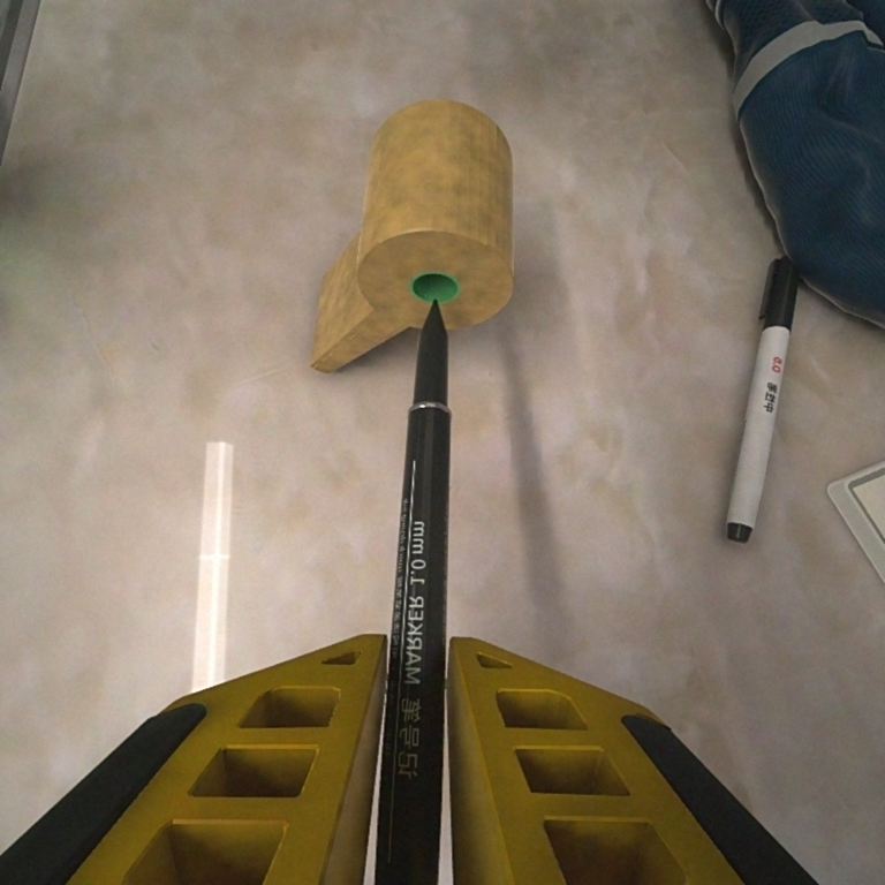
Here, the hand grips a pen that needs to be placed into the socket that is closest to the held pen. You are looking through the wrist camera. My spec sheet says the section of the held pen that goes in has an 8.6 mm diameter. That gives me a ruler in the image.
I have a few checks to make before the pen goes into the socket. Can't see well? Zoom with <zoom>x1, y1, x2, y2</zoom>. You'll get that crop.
<zoom>360, 260, 510, 410</zoom>
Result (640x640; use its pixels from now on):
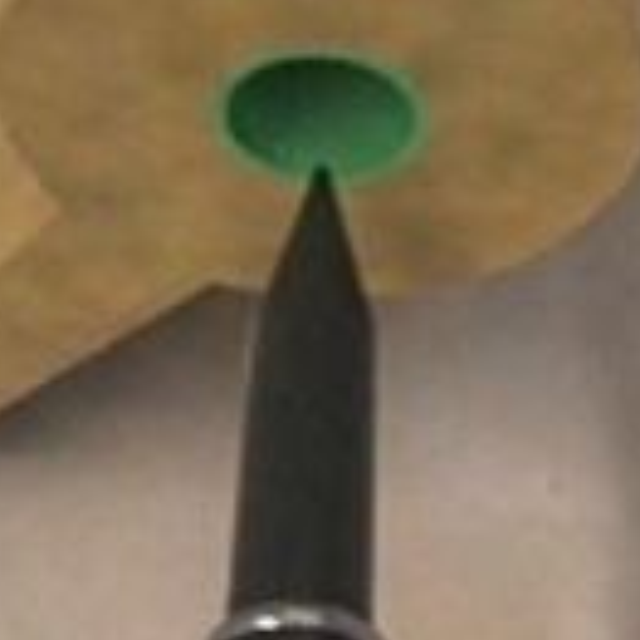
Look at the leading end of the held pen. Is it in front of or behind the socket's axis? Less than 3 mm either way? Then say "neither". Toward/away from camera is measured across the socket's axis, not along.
neither
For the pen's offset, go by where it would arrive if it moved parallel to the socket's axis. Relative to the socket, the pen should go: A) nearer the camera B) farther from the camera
B
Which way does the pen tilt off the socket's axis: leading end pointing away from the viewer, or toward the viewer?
Away
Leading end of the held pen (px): (322, 162)
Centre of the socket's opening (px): (319, 119)
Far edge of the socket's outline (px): (316, 177)
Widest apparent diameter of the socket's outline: 191 px
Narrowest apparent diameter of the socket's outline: 121 px
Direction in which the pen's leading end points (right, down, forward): [0.03, -0.86, 0.50]
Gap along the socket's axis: 4.6 mm
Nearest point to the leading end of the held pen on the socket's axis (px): (316, 175)
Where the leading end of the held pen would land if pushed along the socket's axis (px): (325, 105)
